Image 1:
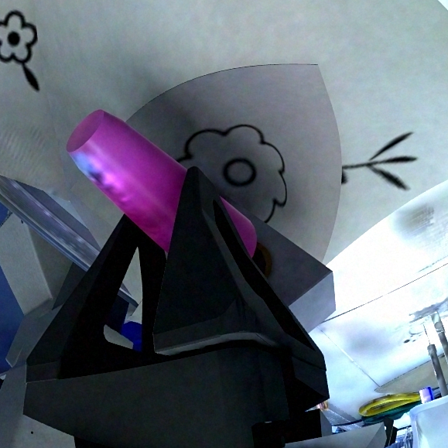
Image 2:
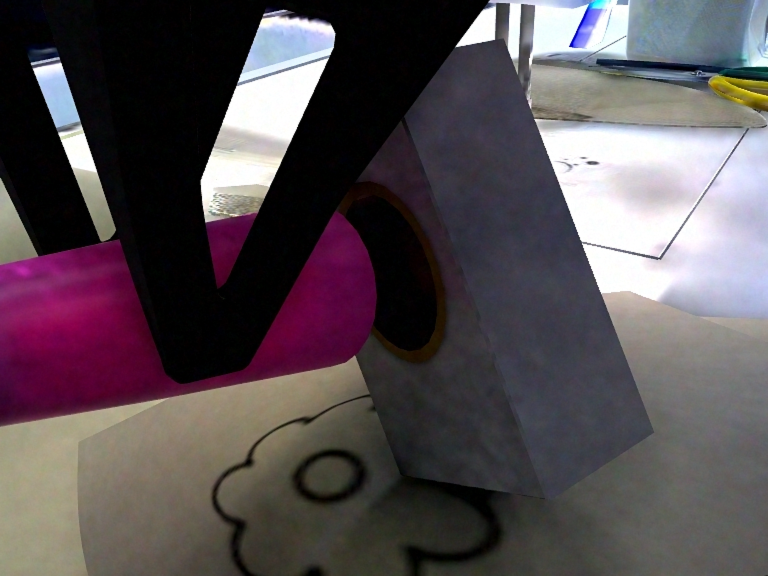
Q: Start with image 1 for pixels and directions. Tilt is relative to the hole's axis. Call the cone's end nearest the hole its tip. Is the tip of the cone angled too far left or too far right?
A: Too far right
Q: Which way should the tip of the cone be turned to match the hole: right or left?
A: Left
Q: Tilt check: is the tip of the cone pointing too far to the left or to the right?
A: right
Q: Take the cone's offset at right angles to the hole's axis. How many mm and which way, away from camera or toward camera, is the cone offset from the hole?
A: 3 mm toward the camera.
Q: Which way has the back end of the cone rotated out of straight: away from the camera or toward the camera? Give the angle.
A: Toward the camera, 11°
